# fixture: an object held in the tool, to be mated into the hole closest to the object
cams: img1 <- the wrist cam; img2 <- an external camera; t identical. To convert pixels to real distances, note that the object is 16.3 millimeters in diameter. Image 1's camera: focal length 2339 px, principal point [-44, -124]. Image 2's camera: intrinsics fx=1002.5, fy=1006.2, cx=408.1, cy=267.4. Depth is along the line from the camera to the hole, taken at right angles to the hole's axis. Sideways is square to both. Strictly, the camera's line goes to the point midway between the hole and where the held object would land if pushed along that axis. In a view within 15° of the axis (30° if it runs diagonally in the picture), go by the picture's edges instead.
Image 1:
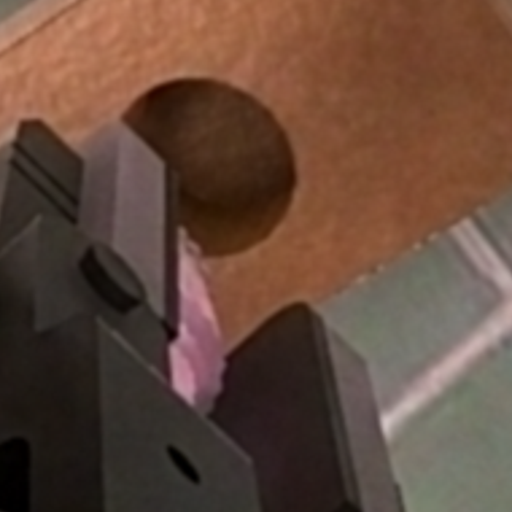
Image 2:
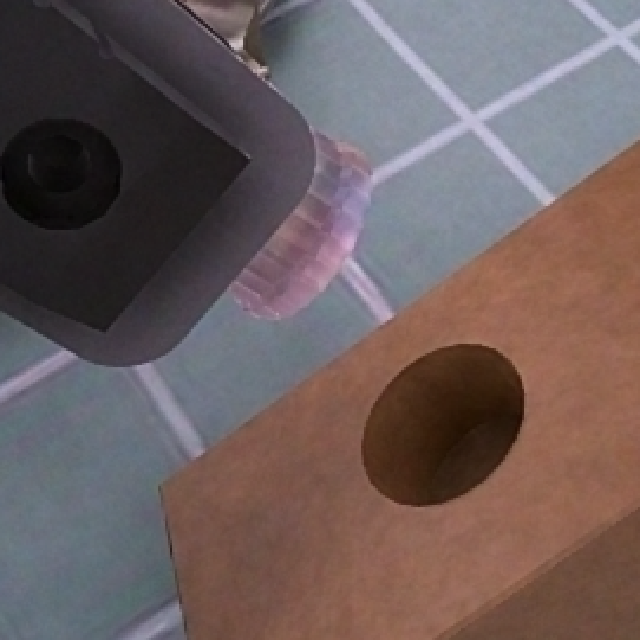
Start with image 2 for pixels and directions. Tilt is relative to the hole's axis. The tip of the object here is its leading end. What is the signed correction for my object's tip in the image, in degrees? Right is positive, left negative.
-15°
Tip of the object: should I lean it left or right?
Left.
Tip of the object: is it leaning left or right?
Right.
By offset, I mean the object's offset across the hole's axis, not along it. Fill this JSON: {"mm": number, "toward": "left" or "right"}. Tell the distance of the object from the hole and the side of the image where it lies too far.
{"mm": 3, "toward": "right"}
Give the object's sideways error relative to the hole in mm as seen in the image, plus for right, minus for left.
+3 mm
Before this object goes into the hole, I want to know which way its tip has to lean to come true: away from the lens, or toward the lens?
Away from the lens
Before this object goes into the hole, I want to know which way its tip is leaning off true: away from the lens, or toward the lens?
Toward the lens
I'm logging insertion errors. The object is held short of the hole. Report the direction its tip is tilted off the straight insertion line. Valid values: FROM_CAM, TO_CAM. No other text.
TO_CAM
